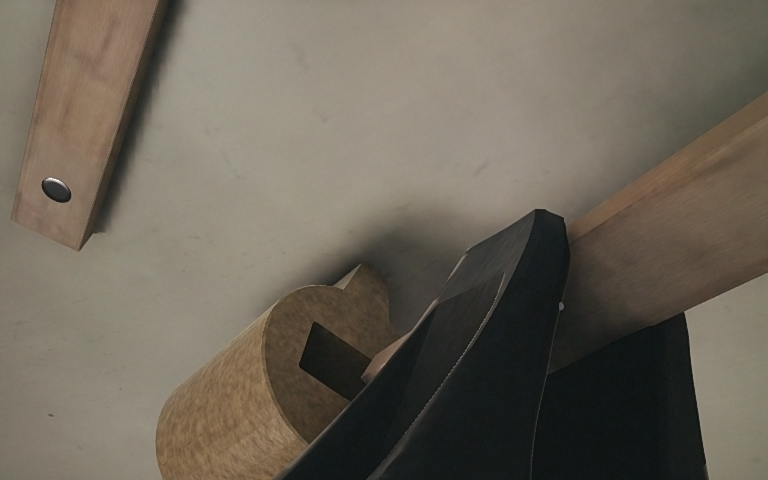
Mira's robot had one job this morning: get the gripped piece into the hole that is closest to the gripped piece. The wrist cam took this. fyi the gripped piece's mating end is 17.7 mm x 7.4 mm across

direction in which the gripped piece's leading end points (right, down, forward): [-0.50, 0.45, 0.74]
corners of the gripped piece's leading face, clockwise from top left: (375, 354), (436, 408), (421, 434), (359, 378)
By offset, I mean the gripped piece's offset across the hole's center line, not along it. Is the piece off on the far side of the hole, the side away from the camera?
Yes
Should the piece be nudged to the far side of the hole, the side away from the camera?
No
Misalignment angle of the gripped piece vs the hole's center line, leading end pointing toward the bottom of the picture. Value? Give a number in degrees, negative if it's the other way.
0
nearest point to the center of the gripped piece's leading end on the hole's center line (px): (363, 363)
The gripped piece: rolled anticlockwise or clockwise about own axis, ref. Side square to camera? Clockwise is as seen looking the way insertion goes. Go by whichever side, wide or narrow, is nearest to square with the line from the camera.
anticlockwise
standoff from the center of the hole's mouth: 4.6 mm
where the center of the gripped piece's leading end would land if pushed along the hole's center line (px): (384, 402)
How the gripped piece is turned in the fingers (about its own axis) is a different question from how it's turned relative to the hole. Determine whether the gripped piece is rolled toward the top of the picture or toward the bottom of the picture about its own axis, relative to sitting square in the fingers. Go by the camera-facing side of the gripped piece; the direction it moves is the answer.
up
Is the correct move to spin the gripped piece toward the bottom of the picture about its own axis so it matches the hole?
yes
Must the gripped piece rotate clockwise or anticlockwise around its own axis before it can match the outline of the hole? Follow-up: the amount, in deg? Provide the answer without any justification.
anticlockwise, 13°
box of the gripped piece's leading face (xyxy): [359, 354, 436, 434]
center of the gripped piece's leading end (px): (398, 393)
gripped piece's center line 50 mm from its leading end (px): (561, 301)
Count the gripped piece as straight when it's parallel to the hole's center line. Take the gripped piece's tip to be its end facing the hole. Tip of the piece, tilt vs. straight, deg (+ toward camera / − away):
-12°
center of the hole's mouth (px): (349, 372)
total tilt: 12°
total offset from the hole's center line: 10.2 mm
